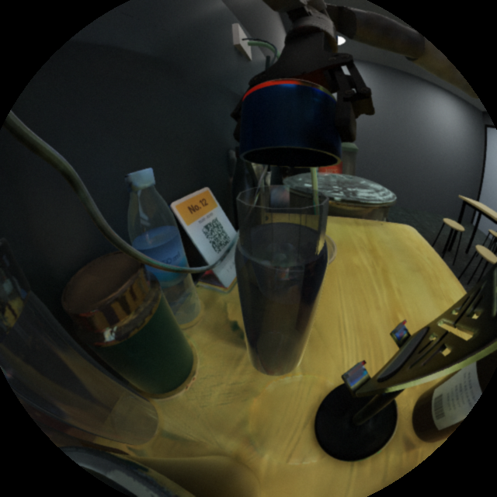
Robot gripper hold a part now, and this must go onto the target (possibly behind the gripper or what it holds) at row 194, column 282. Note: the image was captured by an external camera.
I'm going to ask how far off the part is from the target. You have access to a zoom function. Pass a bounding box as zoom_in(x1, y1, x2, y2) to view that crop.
zoom_in(190, 60, 400, 270)
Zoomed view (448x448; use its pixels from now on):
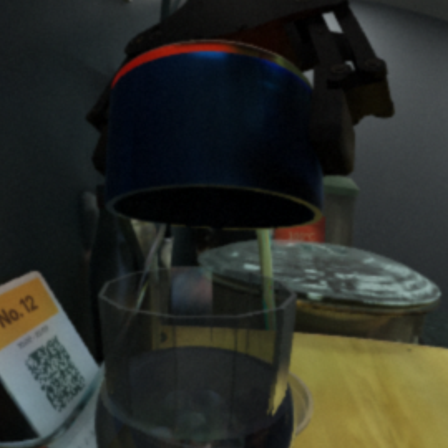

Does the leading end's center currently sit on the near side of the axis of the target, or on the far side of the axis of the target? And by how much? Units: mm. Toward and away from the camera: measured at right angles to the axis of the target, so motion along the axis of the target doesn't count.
far side, 7.7 mm

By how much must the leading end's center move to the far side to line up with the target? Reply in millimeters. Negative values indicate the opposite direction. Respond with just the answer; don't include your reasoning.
-7.7
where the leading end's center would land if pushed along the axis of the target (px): (214, 280)
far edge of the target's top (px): (198, 266)
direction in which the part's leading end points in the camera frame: [-0.02, 0.96, 0.27]
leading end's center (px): (214, 212)
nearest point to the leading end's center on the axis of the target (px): (196, 213)

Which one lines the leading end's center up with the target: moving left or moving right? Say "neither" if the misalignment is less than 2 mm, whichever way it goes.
left
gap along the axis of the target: 21.0 mm
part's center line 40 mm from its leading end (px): (212, 92)

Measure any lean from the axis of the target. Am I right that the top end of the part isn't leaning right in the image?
No

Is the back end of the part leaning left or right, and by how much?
Right, 2°

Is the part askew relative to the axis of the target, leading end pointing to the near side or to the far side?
near side
